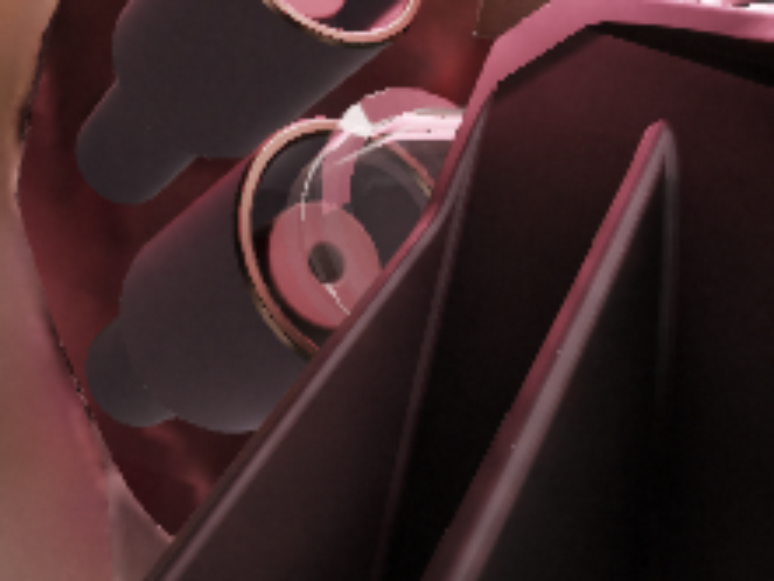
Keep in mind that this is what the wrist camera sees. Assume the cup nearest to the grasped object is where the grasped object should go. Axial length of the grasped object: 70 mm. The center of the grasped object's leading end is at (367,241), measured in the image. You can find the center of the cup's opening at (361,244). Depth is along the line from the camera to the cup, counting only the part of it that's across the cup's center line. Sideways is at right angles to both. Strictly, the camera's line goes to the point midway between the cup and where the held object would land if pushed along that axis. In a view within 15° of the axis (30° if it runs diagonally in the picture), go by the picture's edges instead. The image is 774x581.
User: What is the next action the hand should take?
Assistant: Swing the grasped object's rear end 4° toward the top of the picture, pivoting on its leading end. Shift the grasped object 5 mm to the far side. Then guide it straight in.
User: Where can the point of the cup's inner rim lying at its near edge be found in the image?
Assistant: (272,295)
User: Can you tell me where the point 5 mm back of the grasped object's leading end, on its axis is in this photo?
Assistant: (390,231)
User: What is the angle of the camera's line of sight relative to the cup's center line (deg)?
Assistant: 40°
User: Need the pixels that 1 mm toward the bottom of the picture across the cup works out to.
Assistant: 7.2
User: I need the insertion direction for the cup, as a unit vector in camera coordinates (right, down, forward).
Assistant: [-0.68, 0.37, 0.63]
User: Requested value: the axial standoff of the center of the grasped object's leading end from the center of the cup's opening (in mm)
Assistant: 8 mm
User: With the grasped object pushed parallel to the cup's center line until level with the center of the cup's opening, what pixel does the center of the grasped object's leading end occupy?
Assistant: (335,259)
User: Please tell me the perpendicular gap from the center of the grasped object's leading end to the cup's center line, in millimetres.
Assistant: 5 mm
